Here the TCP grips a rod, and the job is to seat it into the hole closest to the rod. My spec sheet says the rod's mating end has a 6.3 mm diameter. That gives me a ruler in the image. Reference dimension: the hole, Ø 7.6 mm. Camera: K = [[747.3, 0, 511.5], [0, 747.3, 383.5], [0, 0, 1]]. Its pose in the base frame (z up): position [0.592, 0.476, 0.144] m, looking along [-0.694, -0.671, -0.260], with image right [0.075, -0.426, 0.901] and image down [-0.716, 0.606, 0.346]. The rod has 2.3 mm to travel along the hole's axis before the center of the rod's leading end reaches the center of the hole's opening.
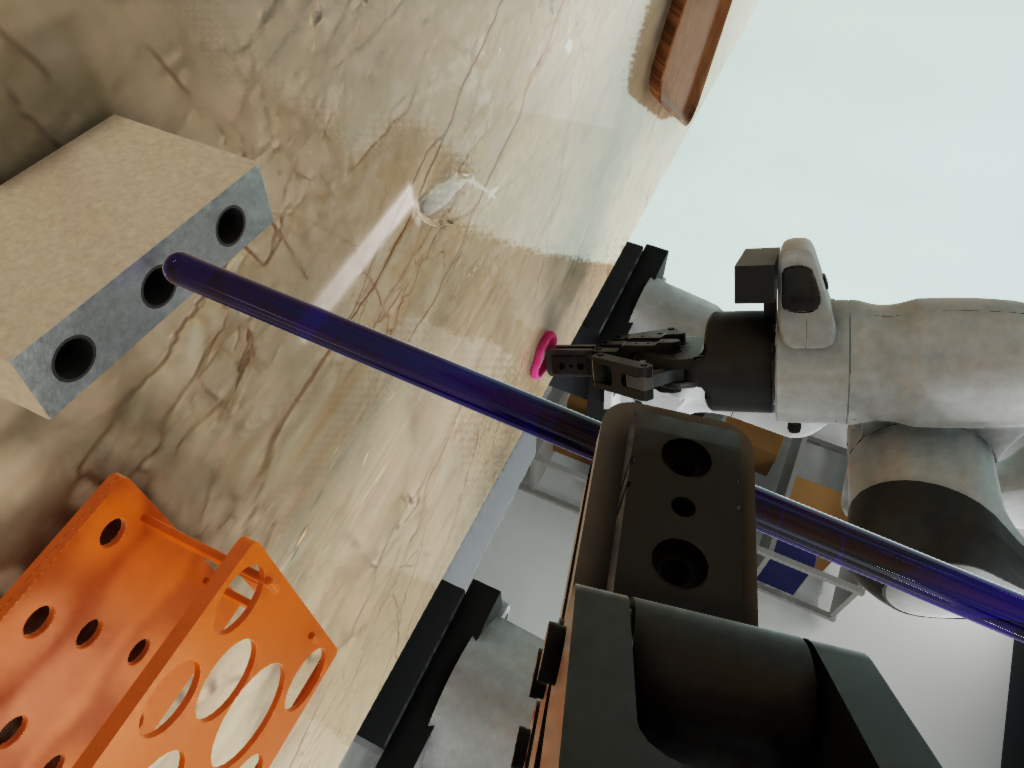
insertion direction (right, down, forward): [-0.90, -0.35, 0.26]
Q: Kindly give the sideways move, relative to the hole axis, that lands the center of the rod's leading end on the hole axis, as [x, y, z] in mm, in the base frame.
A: [-5.2, 1.6, 0.0]
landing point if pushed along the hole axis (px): (158, 259)
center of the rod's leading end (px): (168, 263)
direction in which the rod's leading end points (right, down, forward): [-0.90, -0.36, 0.25]
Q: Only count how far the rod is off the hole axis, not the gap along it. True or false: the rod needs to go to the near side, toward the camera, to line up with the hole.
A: False
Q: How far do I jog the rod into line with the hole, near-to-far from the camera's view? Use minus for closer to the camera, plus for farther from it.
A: +2.8 mm
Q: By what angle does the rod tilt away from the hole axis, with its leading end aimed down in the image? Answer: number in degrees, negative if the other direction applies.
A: -1
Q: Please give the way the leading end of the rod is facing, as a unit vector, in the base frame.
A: [0.02, -0.01, -1.00]
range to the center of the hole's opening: 15.9 cm
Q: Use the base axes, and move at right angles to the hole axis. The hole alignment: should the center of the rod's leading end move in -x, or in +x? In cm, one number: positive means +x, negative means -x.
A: -0.52
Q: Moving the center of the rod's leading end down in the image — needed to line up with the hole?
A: yes
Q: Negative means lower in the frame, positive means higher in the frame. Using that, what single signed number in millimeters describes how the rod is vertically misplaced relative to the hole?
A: +4.7 mm
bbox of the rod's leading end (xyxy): [156, 249, 179, 277]
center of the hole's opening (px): (159, 286)
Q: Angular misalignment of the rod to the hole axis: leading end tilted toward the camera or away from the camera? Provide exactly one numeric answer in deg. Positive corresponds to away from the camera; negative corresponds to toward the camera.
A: -1
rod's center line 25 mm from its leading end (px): (277, 308)
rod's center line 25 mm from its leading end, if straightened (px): (278, 306)
